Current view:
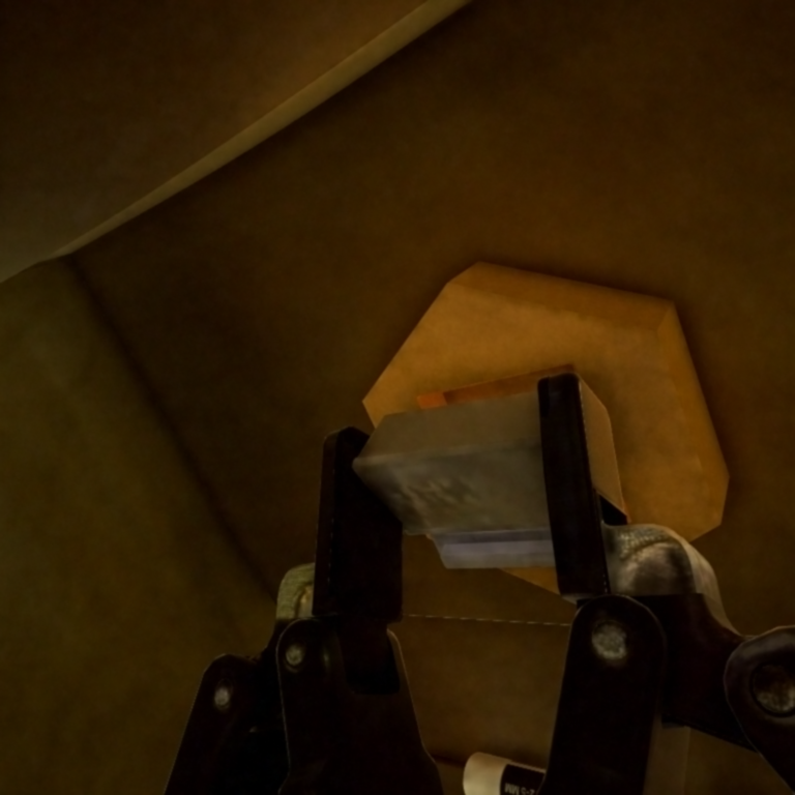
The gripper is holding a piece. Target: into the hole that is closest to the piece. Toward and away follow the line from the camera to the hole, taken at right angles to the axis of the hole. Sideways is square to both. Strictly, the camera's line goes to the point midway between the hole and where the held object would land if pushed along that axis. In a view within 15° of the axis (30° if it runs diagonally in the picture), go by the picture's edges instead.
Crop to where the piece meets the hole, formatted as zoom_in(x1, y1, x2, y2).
zoom_in(370, 230, 770, 630)
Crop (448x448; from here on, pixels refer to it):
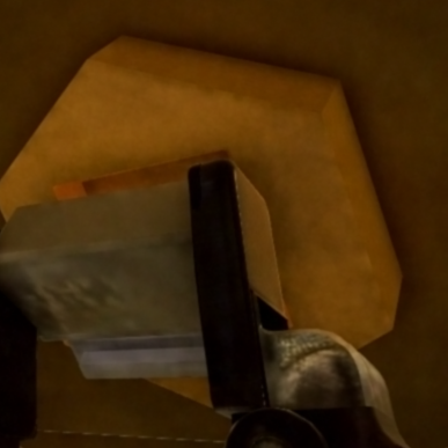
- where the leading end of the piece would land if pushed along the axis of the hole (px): (173, 235)
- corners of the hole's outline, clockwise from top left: (51, 186), (226, 147), (293, 327), (119, 336)
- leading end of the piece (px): (144, 276)
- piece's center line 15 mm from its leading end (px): (128, 327)
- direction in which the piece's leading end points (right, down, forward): [0.33, -0.53, 0.78]
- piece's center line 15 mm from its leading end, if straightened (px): (114, 319)

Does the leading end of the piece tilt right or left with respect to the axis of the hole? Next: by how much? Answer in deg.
left, 11°

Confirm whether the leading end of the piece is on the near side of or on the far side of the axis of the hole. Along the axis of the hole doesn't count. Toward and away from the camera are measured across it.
near side
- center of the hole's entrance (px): (166, 253)
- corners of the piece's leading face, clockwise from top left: (14, 205), (224, 172), (277, 348), (83, 355)

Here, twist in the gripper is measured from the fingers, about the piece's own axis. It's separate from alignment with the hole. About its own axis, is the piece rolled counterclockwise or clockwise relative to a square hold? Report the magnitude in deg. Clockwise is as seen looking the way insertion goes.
clockwise, 6°

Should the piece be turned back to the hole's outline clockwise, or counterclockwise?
counterclockwise
